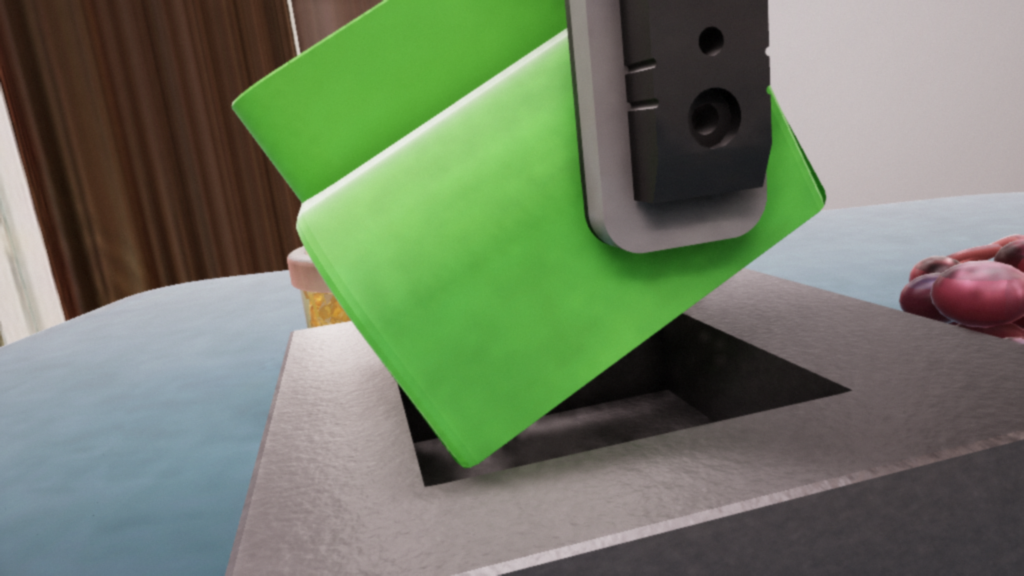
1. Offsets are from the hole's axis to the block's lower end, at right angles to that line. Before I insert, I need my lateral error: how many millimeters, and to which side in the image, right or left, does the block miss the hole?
0.9 mm, right
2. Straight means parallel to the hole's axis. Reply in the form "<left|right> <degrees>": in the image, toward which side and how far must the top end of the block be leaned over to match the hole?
right 24
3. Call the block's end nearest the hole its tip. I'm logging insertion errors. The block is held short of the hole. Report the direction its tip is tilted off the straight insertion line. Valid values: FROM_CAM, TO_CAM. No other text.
FROM_CAM
